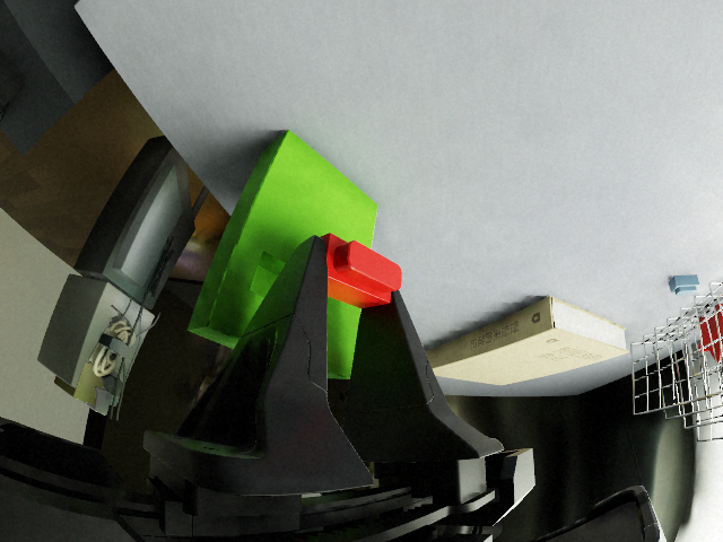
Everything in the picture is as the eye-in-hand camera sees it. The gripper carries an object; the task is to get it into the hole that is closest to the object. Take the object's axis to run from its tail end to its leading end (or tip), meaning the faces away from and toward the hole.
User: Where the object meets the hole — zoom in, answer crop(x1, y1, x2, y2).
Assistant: crop(220, 160, 430, 370)
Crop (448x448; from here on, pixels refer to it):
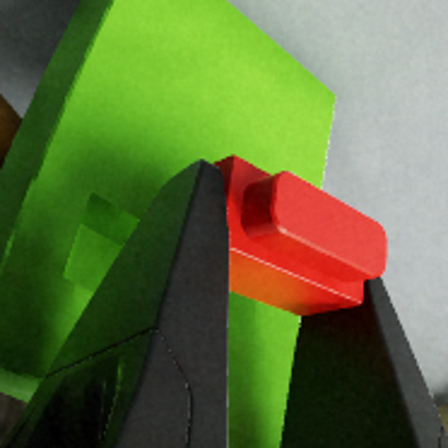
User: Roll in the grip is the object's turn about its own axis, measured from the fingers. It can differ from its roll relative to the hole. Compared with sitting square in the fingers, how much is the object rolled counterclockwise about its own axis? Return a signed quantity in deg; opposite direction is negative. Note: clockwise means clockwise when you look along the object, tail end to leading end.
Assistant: 3
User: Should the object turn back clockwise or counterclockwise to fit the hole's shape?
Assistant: clockwise
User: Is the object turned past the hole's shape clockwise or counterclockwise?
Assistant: counterclockwise
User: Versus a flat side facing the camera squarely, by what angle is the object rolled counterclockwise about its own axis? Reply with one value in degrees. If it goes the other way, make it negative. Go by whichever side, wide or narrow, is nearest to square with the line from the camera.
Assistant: -30
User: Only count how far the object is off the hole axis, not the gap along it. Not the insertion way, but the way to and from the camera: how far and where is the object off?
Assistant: 9 mm too far from the camera
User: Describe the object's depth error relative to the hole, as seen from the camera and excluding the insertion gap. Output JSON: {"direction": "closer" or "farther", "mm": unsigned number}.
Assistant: {"direction": "farther", "mm": 9}
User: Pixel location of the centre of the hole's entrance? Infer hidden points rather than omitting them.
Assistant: (155, 275)
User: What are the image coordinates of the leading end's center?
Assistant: (239, 252)
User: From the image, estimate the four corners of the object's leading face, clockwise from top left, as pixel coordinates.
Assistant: (172, 179), (306, 243), (299, 317), (157, 264)
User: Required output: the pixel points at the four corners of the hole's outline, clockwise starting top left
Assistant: (90, 191), (232, 273), (216, 350), (62, 276)
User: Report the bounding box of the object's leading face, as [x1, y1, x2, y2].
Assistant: [157, 179, 306, 317]
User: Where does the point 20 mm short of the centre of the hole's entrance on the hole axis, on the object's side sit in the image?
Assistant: (229, 253)
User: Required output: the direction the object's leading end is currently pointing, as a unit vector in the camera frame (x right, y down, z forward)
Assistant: [-0.73, 0.20, 0.65]
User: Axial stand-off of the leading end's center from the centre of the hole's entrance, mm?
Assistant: 13 mm
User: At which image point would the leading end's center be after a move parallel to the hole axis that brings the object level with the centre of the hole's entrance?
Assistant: (191, 266)
